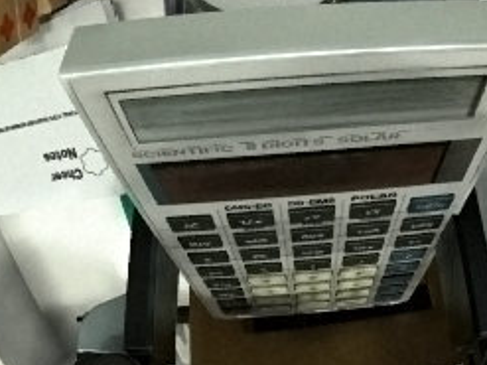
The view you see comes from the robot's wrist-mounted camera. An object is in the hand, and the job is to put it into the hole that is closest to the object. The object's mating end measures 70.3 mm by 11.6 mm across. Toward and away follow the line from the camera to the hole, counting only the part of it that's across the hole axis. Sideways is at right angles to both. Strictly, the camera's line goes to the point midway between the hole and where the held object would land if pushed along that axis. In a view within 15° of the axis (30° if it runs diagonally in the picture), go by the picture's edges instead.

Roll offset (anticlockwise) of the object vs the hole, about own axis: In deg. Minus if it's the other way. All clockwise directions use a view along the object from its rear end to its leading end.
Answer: 0

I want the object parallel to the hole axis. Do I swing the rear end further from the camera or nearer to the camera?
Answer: Further
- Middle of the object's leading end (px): [310, 299]
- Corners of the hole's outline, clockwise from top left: [240, 296], [429, 269], [436, 307], [242, 334]

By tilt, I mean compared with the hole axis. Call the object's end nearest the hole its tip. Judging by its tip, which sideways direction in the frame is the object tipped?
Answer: Left

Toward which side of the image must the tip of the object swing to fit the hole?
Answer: Right
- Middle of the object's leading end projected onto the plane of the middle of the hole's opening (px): [314, 305]
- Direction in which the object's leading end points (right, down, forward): [-0.03, 0.55, 0.83]
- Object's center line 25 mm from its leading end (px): [309, 278]
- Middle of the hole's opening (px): [336, 303]
